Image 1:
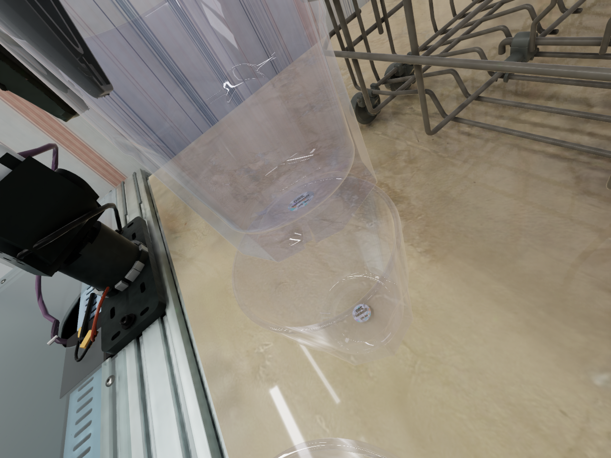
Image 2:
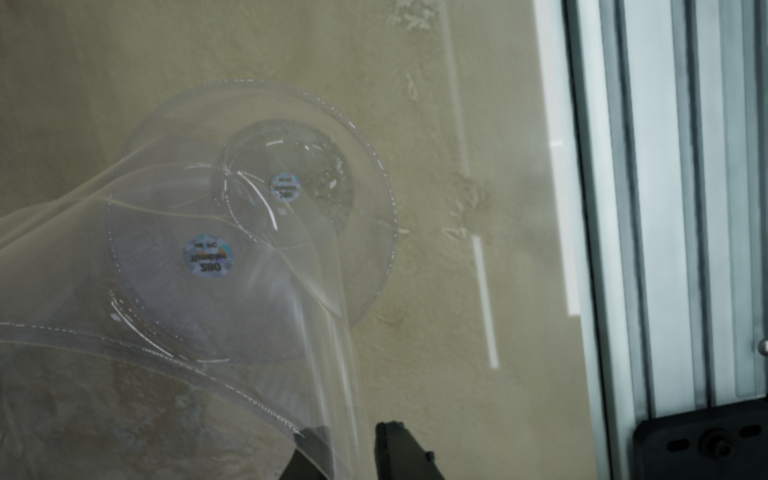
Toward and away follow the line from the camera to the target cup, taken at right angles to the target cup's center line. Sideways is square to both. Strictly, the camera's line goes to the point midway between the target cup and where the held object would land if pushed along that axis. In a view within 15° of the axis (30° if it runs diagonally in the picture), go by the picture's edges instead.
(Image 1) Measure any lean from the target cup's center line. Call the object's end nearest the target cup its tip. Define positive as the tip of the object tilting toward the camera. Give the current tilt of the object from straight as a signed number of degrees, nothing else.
15
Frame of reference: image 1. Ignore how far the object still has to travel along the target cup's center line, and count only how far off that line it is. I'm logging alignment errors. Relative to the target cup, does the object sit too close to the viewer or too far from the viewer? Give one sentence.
It sits too far from the viewer.
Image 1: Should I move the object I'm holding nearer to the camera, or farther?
I should move it nearer.
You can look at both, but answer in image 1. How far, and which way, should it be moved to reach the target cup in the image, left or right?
7.9 mm left
